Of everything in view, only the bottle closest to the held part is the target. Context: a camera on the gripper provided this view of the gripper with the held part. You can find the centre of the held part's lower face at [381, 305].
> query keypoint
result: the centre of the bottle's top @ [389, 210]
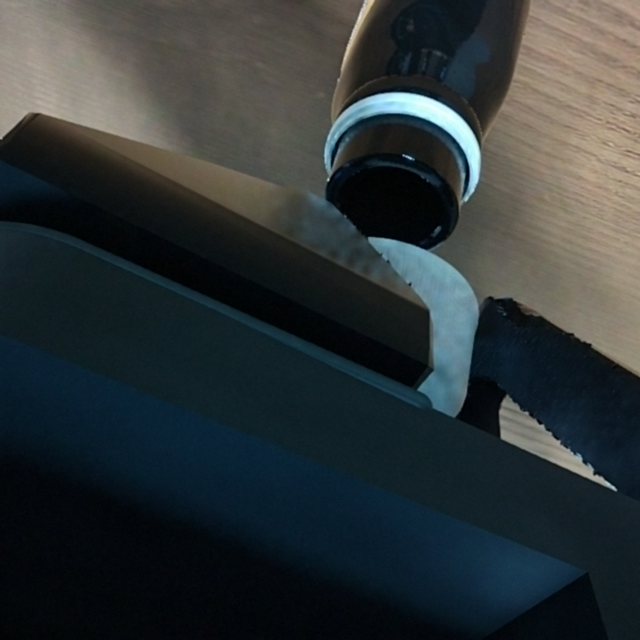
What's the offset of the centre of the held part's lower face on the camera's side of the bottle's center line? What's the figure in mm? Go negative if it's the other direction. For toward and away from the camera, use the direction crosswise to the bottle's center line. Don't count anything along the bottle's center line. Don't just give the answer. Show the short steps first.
Leading end at [381, 305], bottle at [389, 210]
Gap along the axis ≈ 23.2 mm
Pushed straight on, it lands at [403, 205]
Its miss has a component of 8.2 px closer to the camera
Scale that way ≈ 4.22 px/mm
Offset = 8.2 / 4.22 = 1.9 mm
So: 1.9
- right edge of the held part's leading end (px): [475, 327]
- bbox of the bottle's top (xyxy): [323, 155, 458, 257]
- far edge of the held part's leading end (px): [368, 358]
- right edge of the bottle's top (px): [457, 225]
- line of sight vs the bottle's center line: 43°
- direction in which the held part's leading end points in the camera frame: [0.23, -0.77, 0.60]
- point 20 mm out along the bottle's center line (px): [369, 294]
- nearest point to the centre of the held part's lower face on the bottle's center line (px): [366, 309]
